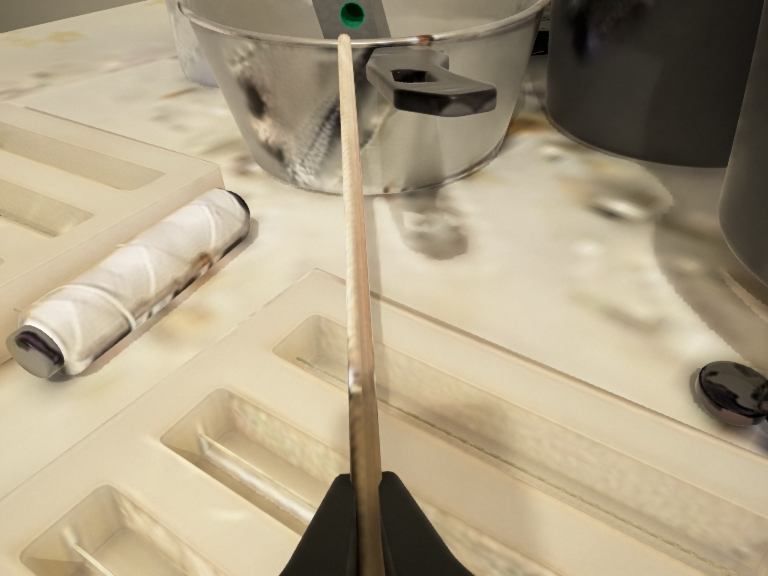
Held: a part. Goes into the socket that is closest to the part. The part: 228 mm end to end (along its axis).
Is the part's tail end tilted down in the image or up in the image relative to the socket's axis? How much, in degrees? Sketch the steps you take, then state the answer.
Leading end at (344, 39)
50 mm back along its center line: (346, 93)
If it were straight, that would be at (325, 83)
The difference has a component of 11.0 px down in the image
At about 2.96 px/mm, that's 11.0 / 2.96 = 3.7 mm
Its tail end leans asin(3.7 / 50) = 4° that way, so its leading end points up in the image
Answer: 4° down

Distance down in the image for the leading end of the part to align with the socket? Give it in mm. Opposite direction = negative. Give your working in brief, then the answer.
Leading end at (344, 39), socket at (352, 15)
Gap along the axis ≈ 58.2 mm
Pushed straight in, it lands at (359, 3)
Its miss has a component of 11.3 px up in the image
Scale that way ≈ 2.26 px/mm
Offset = 11.3 / 2.26 = 5.0 mm
Answer: 5.0

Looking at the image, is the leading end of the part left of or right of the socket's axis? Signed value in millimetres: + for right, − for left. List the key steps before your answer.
Leading end at (344, 39), socket at (352, 15)
Gap along the axis ≈ 58.2 mm
Pushed straight in, it lands at (359, 3)
Its miss has a component of 7.5 px right
Scale that way ≈ 2.12 px/mm
Offset = 7.5 / 2.12 = 3.5 mm
Answer: 3.5
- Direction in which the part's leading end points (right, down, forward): [-0.06, -0.65, 0.75]
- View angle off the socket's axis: 15°
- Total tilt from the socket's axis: 9°
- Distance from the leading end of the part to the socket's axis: 6.1 mm
